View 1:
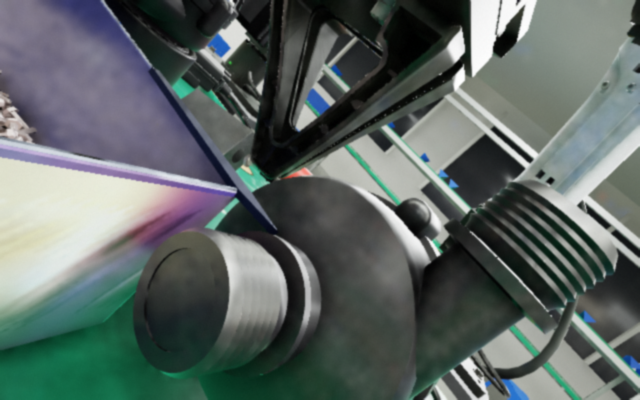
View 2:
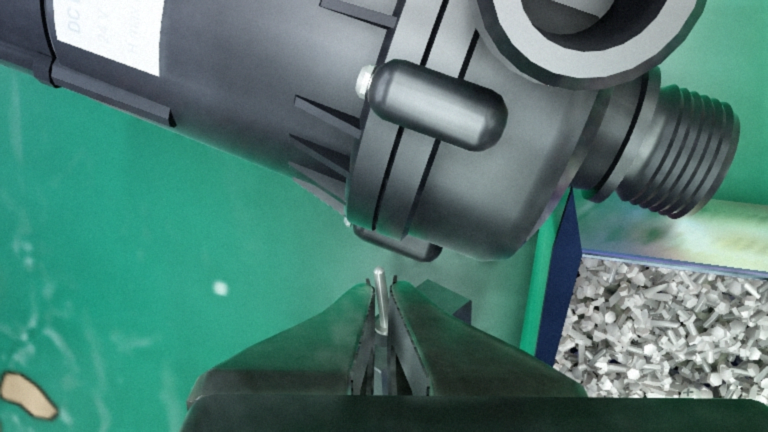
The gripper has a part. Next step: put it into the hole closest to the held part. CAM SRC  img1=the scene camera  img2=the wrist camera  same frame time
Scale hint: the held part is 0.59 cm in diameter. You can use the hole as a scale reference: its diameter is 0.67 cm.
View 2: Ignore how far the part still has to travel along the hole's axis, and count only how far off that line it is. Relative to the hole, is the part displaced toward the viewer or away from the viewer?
Toward the viewer
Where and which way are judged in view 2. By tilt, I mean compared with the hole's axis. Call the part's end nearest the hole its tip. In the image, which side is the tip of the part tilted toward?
Right
